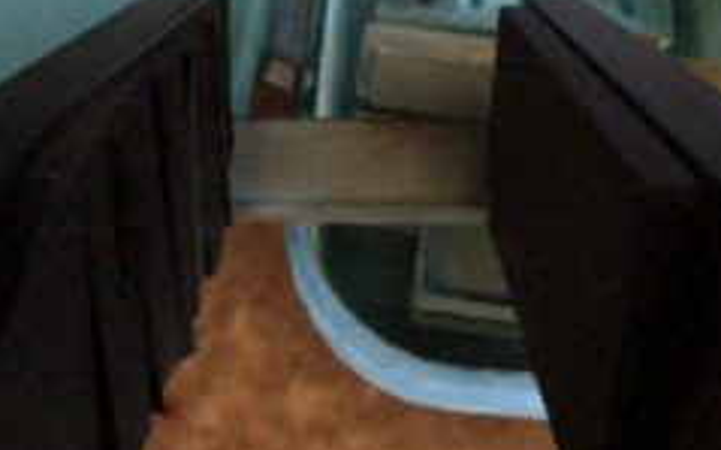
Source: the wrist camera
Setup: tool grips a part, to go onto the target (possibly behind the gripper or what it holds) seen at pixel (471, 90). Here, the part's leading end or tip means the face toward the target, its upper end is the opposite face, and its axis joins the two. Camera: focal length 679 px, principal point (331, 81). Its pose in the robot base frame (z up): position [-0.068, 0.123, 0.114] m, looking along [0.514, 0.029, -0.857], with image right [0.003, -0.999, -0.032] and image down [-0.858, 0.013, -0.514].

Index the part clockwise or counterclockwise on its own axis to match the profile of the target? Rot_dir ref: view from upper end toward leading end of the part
Clockwise

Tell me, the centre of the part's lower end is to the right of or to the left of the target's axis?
Left

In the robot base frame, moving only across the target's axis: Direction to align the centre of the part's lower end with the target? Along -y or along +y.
-y

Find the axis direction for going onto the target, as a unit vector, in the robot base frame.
[0.00, 0.00, -1.00]

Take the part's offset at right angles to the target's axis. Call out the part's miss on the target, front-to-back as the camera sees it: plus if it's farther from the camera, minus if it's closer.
-21.0 mm

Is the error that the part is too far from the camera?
No

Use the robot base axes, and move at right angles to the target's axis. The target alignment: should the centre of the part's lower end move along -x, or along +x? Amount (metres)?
0.0176 m +x

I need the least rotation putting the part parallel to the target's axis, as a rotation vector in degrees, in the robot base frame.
[0, 0, 0]

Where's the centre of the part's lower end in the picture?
(358, 179)

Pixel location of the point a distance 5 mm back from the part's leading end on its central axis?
(359, 164)

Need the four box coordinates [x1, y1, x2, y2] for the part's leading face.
[231, 137, 488, 224]

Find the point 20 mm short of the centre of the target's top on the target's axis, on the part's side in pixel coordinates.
(493, 12)

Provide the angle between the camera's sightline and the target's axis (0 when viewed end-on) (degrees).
31

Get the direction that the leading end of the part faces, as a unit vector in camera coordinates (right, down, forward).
[0.03, 0.51, 0.86]

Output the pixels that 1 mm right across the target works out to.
6.6

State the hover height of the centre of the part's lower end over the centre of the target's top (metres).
0.0073

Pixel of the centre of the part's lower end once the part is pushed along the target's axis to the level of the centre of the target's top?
(358, 199)

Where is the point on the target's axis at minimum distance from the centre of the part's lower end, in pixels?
(478, 65)
